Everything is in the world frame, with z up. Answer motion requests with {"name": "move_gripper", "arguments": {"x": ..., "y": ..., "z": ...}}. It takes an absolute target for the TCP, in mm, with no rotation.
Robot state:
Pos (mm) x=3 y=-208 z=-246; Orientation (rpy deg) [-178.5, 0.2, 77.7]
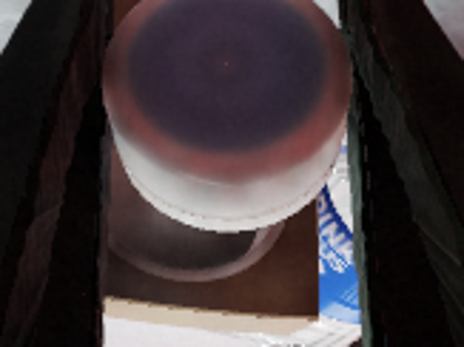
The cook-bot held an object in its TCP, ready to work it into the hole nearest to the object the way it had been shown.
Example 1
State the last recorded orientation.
[-178.5, 0.2, 77.7]
